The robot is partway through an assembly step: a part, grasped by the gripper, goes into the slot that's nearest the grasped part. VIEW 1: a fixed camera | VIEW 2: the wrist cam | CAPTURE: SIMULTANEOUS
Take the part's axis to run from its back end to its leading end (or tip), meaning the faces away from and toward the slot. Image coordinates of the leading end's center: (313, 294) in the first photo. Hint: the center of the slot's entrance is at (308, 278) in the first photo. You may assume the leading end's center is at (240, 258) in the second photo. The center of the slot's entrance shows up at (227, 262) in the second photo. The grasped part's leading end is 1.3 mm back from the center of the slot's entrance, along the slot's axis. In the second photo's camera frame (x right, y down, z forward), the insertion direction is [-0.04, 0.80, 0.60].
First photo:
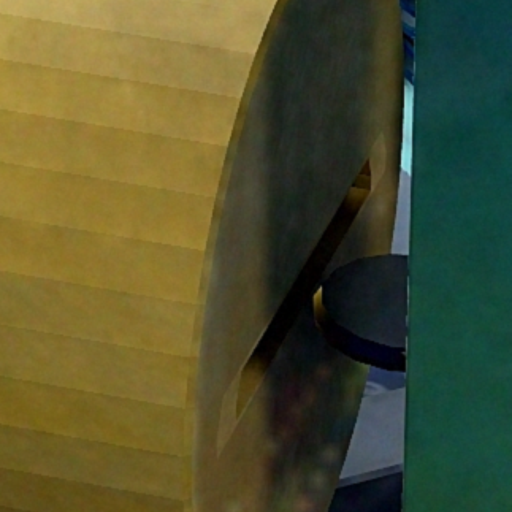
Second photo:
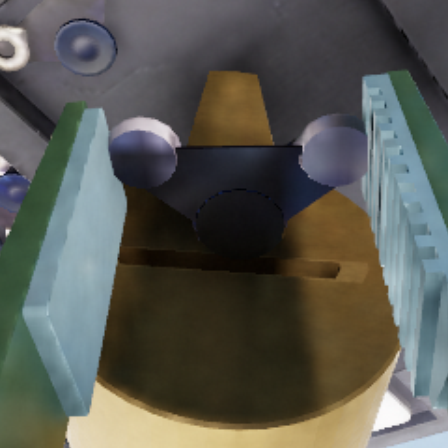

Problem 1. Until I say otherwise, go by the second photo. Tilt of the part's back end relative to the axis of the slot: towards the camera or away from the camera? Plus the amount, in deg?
Away, 4°

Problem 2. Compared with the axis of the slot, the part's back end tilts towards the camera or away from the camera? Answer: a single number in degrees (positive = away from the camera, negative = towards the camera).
4

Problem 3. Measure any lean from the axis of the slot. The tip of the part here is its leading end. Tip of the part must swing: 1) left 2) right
1

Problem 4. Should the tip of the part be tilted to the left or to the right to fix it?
The tip should be tilted to the left.

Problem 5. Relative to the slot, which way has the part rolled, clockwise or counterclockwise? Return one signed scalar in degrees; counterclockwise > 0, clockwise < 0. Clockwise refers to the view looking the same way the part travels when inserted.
0

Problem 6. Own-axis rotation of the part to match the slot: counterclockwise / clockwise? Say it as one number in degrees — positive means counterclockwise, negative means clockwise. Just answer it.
0

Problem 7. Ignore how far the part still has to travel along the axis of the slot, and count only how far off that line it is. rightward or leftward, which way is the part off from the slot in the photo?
rightward

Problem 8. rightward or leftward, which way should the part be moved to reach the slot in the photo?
leftward

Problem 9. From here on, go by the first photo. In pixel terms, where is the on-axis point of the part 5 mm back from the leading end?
(365, 304)

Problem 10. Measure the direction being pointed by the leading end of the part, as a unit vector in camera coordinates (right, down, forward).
[-0.98, -0.19, 0.03]

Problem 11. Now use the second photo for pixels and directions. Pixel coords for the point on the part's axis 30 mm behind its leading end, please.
(238, 123)

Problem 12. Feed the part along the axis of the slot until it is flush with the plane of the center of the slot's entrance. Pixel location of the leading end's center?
(239, 263)

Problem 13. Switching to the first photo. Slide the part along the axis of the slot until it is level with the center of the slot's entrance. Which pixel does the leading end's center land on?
(300, 292)
